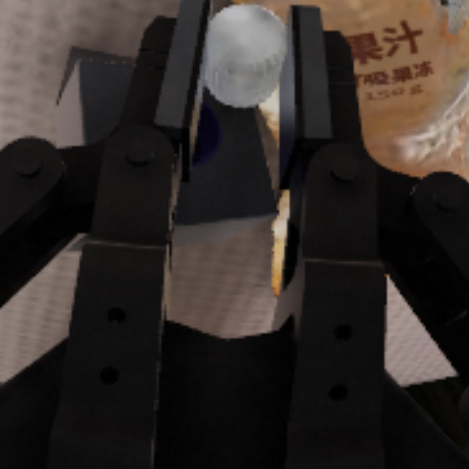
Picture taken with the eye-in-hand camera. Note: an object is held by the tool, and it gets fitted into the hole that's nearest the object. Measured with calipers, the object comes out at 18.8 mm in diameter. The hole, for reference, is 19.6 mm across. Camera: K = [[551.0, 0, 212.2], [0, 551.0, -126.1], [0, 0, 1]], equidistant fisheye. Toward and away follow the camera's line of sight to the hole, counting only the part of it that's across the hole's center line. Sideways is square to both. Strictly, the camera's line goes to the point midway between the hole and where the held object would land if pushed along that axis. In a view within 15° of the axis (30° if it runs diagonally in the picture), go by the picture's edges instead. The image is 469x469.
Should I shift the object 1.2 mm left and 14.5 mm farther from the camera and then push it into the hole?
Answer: Not yet. That move goes the wrong way. Swing the object's back end 16° right and 15° farther from the camera, pivoting on its leading end. Shift the object 1.2 mm left and 14.5 mm closer to the camera. Then guide it straight in.

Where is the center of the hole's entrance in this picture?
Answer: (184, 128)

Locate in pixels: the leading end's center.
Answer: (241, 76)

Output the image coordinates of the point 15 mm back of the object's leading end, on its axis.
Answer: (246, 46)

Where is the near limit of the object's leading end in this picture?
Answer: (219, 102)

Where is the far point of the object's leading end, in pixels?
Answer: (261, 51)

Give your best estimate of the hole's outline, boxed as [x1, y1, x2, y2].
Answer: [147, 94, 218, 163]

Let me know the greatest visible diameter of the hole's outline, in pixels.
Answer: 75

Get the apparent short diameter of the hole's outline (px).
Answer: 64

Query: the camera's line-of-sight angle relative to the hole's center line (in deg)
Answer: 31

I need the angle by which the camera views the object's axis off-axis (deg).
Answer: 29

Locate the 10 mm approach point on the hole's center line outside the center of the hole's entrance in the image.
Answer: (198, 113)

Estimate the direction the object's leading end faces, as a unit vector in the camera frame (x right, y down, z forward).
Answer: [-0.03, 0.76, 0.65]

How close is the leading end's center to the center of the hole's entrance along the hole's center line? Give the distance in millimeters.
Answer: 14.1 mm

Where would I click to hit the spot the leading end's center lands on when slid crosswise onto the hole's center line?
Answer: (205, 106)

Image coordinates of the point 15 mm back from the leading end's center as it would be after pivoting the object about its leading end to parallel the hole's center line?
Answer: (269, 47)

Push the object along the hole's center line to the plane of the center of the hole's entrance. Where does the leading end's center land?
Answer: (219, 99)
